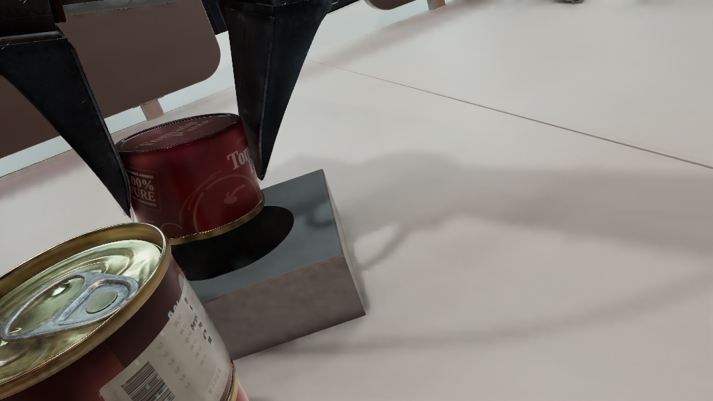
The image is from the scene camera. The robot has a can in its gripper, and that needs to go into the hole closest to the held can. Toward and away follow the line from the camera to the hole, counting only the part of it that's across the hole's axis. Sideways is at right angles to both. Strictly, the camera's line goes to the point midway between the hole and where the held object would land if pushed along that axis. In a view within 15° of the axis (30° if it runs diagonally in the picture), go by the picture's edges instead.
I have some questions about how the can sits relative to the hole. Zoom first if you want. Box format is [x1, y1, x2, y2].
[60, 50, 320, 310]
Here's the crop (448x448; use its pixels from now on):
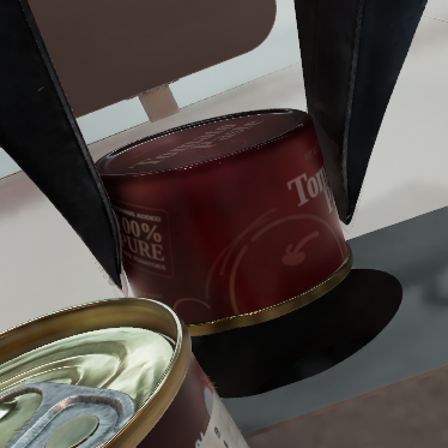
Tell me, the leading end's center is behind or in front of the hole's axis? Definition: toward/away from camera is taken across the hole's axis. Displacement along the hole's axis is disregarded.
Behind
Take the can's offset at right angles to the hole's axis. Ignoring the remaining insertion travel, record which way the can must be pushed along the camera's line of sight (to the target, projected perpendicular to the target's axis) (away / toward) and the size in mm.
Toward, 15 mm
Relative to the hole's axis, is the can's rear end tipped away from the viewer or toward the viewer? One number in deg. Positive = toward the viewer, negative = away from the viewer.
-1.0
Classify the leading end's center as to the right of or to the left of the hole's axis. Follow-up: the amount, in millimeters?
Left, 6 mm
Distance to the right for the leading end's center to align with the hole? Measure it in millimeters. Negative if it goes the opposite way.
6
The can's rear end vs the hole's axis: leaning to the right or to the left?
Right
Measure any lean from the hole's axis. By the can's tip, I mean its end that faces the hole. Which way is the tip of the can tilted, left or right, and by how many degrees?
Left, 7.5 degrees
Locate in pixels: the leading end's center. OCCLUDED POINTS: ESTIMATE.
(248, 286)
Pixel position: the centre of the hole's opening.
(295, 327)
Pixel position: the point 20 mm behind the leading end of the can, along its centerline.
(225, 212)
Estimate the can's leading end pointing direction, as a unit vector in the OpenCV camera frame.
[0.18, 0.91, 0.37]
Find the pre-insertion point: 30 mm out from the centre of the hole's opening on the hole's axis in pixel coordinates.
(245, 219)
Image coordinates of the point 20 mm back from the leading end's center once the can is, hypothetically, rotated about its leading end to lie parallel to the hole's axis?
(214, 216)
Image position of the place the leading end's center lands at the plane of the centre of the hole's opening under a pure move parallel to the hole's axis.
(263, 316)
